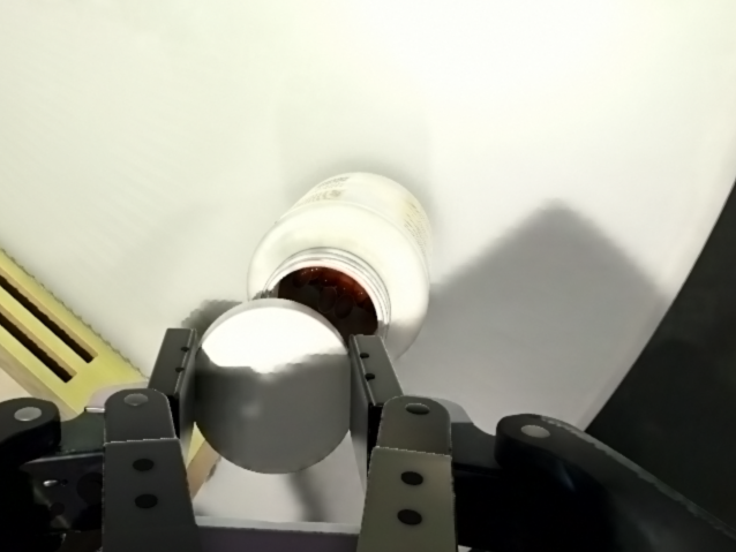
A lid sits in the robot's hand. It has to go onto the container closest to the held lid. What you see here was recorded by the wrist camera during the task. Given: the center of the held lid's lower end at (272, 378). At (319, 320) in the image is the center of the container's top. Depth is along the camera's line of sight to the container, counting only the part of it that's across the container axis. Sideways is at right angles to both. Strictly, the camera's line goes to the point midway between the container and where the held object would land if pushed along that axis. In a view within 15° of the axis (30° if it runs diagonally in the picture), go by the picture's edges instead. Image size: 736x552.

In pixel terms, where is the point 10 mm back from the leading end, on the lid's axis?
(272, 389)

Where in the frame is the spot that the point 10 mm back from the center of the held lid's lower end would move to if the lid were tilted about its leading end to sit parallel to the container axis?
(262, 396)

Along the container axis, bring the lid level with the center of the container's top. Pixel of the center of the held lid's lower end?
(295, 336)

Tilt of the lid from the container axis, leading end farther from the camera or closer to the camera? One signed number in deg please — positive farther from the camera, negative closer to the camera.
+15

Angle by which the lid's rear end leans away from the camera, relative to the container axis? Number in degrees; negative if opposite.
-15

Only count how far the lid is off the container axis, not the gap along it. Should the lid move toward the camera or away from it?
toward

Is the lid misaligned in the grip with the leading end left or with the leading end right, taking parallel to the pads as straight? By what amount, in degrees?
0°

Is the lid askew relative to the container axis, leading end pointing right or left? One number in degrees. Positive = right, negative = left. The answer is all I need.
-8

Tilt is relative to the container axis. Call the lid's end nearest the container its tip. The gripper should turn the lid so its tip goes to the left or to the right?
So the tip goes to the right.

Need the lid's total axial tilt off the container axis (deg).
17°
